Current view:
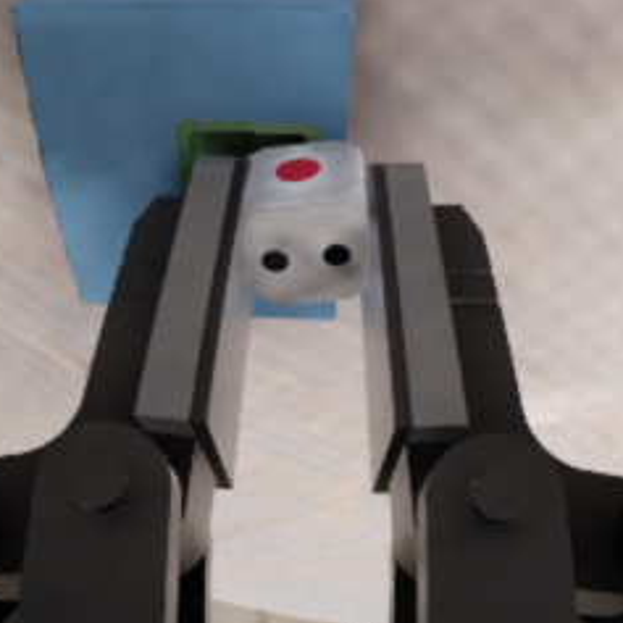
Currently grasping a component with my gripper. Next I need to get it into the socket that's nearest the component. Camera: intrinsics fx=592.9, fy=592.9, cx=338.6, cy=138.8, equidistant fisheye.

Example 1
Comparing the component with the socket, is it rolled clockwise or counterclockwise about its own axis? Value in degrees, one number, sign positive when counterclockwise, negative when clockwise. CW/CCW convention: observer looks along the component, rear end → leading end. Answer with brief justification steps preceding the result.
Across its leading end, its midline runs from (251, 197) to (364, 184)
Matched to the socket, that would run from (251, 189) to (364, 192)
So it's rolled about 9° counterclockwise
Answer: 9

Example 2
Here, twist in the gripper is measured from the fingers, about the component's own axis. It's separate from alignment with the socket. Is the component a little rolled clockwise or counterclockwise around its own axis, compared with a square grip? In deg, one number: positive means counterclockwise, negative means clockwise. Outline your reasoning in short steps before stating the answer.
Across its leading end, its midline runs from (251, 197) to (364, 184)
Square in the fingers, that would run from (251, 189) to (364, 192)
So it's rolled about 9° counterclockwise
Answer: 9

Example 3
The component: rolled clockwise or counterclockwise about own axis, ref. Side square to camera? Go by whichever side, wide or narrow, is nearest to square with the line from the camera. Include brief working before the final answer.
Across its leading end, its midline runs from (251, 197) to (364, 184)
Square to the camera, that would run from (250, 189) to (364, 192)
So it's rolled about 9° counterclockwise
Answer: counterclockwise
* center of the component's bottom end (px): (307, 191)
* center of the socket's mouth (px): (249, 183)
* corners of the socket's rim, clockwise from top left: (187, 130), (308, 134), (306, 230), (197, 225)
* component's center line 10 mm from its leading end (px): (306, 232)
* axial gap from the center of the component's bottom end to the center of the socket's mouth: 1.6 mm
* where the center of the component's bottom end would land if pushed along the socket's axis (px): (307, 184)
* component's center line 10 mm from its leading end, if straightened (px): (305, 235)
